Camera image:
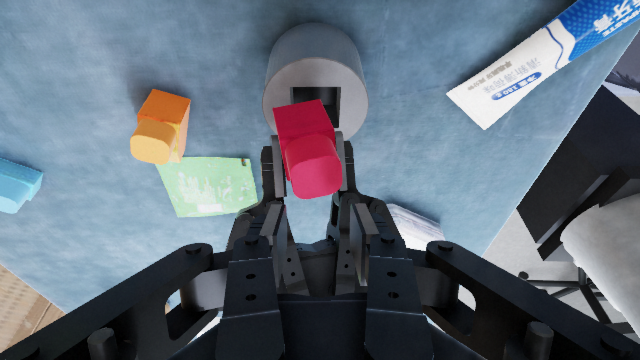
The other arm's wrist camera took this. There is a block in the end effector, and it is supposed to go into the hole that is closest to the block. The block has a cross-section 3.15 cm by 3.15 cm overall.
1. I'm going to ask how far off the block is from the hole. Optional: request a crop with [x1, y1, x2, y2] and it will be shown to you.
[230, 50, 390, 210]
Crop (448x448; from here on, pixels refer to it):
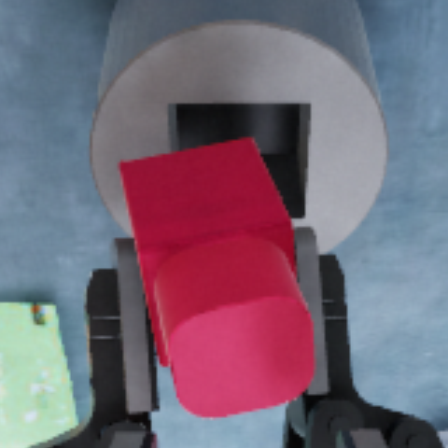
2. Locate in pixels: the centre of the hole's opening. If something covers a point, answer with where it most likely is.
[239, 164]
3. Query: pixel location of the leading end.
[194, 207]
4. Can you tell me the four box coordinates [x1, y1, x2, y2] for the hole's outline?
[166, 102, 311, 220]
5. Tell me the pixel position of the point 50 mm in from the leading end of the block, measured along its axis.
[236, 336]
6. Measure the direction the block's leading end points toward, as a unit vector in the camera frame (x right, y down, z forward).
[-0.21, -0.63, 0.74]
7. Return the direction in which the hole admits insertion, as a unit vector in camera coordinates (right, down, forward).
[-0.02, -0.72, 0.69]
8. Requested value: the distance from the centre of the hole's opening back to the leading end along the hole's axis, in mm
19 mm
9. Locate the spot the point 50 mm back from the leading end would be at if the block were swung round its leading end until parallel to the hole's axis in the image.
[189, 357]
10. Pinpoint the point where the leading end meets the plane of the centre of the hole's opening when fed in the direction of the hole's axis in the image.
[196, 163]
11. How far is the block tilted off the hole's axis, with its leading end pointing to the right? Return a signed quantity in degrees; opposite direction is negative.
-11
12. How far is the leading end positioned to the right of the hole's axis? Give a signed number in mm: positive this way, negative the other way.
-11
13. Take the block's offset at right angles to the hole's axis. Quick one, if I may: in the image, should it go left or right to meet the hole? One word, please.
right
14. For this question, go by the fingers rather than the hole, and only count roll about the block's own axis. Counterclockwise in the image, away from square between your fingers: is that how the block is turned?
Yes
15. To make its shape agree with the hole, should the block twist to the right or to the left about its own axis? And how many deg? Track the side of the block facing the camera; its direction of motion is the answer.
right, 4 degrees
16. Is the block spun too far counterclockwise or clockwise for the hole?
Counterclockwise
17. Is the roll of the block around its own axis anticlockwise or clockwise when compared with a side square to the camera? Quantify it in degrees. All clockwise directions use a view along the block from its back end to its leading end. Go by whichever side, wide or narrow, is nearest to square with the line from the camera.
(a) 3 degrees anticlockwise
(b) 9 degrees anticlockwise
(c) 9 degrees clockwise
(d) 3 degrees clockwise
c
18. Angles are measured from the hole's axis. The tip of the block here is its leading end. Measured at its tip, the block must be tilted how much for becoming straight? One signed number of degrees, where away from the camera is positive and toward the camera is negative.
-6°
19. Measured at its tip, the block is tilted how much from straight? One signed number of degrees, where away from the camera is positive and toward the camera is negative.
+6°
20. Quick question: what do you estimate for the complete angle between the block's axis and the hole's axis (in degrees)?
12 degrees
